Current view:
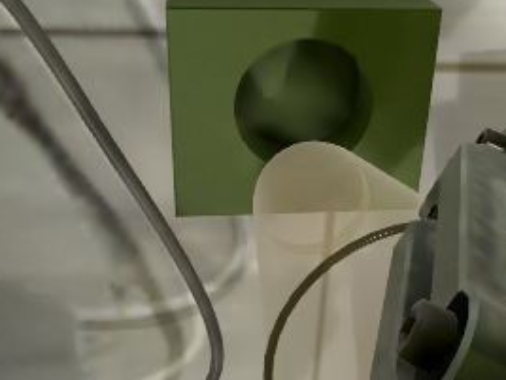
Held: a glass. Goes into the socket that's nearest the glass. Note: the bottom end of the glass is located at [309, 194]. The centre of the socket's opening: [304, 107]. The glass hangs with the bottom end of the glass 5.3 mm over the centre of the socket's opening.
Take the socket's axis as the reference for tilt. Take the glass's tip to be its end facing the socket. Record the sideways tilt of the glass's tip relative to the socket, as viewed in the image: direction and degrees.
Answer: Left, 6.7°

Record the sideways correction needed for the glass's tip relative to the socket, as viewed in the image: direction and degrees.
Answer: Right, 6.7°

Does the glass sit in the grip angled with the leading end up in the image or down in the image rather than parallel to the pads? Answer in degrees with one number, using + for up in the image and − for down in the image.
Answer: +0.8

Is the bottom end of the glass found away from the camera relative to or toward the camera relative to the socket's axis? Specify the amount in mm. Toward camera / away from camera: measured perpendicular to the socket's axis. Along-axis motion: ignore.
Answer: 29.1 mm away

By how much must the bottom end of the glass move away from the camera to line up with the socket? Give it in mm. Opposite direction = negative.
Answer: -29.1

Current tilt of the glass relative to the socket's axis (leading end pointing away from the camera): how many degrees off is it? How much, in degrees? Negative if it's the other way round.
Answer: +3.2
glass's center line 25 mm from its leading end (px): [328, 225]
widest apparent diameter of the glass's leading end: 114 px
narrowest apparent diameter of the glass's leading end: 101 px
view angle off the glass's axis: 26.9 degrees
